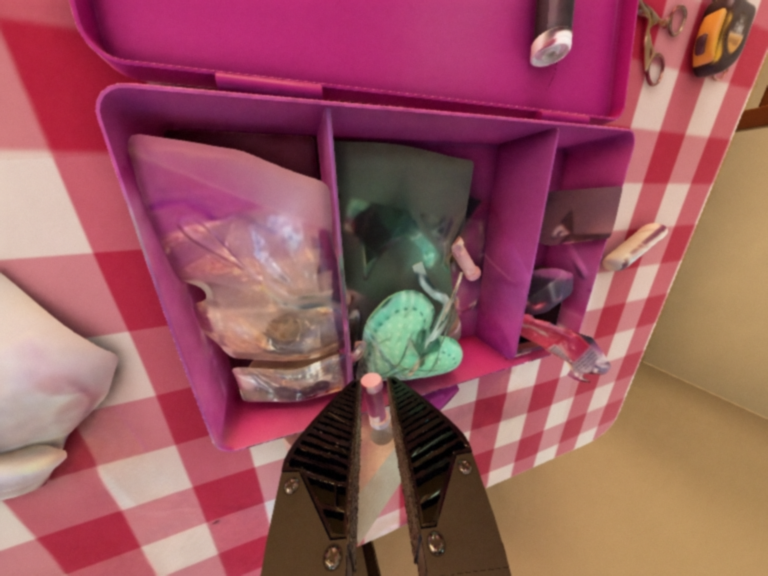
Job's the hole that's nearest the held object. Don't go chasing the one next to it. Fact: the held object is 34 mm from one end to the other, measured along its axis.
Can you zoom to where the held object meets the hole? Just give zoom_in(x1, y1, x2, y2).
zoom_in(330, 340, 450, 460)
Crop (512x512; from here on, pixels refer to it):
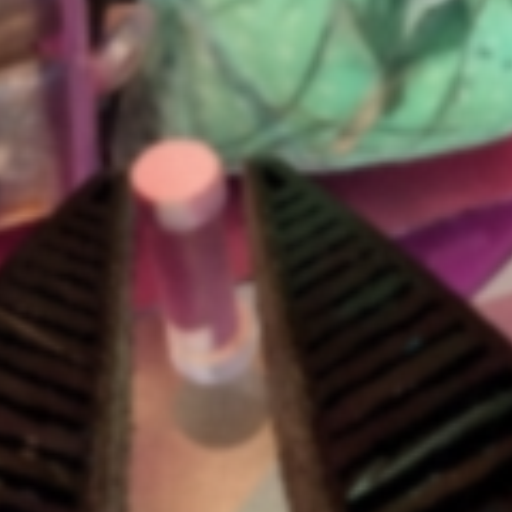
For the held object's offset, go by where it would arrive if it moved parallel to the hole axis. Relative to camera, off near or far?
Near
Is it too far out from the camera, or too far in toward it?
Too far in toward the camera, 4.3 mm.
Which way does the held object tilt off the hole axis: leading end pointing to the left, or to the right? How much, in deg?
1 degree left
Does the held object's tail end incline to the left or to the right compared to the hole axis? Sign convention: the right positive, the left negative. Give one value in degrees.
1
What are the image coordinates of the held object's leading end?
(213, 349)
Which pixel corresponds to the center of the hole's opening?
(222, 402)
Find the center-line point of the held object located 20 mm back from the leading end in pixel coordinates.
(198, 243)
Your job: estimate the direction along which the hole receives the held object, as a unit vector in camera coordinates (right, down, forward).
[0.11, 0.92, 0.37]
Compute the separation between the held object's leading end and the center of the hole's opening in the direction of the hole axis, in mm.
16.4
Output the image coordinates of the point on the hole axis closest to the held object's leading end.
(210, 324)
